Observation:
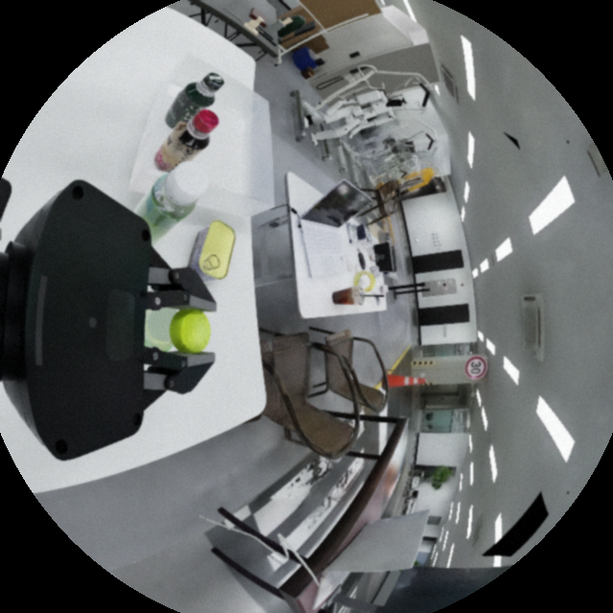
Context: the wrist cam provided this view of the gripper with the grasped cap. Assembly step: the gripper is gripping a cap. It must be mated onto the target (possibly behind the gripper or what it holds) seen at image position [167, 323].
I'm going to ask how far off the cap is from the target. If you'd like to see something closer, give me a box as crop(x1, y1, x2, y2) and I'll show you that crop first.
crop(140, 280, 240, 380)
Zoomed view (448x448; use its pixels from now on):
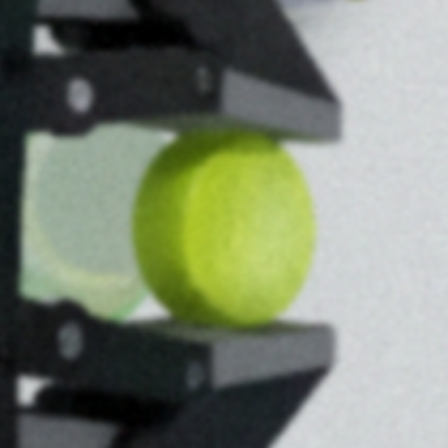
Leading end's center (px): (206, 228)
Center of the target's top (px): (122, 196)
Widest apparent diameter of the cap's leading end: 196 px
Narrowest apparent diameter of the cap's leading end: 142 px
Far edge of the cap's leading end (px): (273, 221)
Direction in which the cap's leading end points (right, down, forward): [-0.95, 0.05, 0.32]
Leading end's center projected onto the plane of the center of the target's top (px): (168, 229)
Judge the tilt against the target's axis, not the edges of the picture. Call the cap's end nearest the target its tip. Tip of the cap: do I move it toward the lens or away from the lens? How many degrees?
Away from the lens, 15°
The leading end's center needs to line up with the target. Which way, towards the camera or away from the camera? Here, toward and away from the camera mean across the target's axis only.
Towards
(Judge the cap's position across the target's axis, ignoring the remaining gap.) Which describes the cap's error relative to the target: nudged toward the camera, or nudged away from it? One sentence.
It's nudged away from the camera.
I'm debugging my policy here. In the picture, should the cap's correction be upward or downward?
Upward
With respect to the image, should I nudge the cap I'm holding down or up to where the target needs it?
up
